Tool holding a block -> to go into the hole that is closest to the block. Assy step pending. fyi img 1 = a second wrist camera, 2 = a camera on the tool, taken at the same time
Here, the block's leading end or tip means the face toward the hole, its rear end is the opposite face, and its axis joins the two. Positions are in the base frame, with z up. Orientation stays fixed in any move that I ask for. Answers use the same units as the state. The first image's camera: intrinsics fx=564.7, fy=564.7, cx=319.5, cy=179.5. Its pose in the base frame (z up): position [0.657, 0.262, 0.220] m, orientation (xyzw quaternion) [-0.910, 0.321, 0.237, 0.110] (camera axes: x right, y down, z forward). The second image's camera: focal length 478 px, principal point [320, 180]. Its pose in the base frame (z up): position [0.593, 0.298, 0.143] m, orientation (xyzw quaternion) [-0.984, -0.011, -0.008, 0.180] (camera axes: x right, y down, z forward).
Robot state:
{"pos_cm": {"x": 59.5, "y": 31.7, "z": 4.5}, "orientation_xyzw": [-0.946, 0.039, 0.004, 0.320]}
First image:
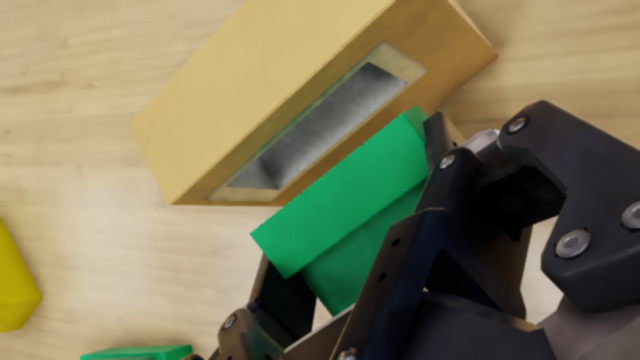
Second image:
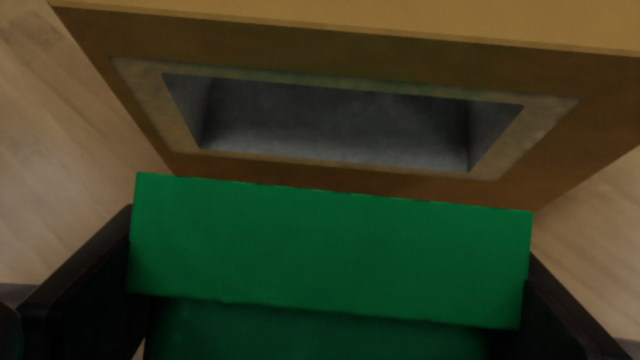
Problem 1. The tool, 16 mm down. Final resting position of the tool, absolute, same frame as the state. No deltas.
{"x": 59.5, "y": 31.7, "z": 2.9}

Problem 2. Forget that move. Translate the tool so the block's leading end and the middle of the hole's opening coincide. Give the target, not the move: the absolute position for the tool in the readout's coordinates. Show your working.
Now at {"x": 59.5, "y": 31.7, "z": 4.5}
Move by {"x": 0.1, "y": 1.5, "z": -0.3}
x: 59.5 + 0.1 = 59.6
y: 31.7 + 1.5 = 33.2
z: 4.5 - 0.3 = 4.2
Answer: {"x": 59.6, "y": 33.2, "z": 4.2}
